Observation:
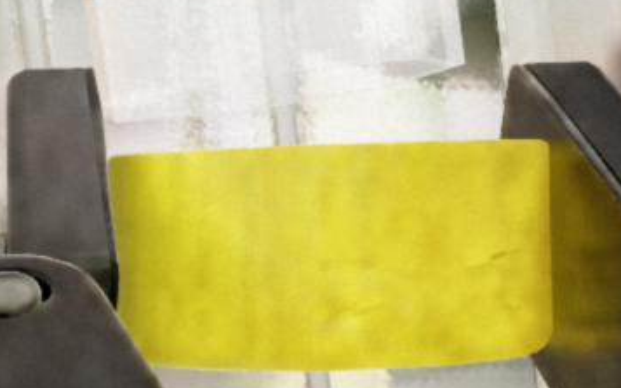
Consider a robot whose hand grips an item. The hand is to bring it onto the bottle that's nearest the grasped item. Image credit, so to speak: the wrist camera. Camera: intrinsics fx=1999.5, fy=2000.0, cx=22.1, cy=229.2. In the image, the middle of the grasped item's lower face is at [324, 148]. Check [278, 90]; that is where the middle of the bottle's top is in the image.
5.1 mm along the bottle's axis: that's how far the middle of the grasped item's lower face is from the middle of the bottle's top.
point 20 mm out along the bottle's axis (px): [310, 336]
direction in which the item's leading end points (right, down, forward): [-0.03, -1.00, -0.02]
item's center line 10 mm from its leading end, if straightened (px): [340, 272]
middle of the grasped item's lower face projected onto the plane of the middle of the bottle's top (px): [316, 84]
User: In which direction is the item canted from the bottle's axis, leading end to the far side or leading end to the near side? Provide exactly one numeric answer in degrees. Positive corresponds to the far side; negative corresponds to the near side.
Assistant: 8
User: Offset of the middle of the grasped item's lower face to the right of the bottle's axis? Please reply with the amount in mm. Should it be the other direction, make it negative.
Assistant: 3.0
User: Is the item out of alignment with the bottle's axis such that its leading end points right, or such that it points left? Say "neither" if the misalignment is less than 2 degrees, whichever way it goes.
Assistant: right
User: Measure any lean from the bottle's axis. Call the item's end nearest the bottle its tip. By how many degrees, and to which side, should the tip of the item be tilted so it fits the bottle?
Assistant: 6° to the left
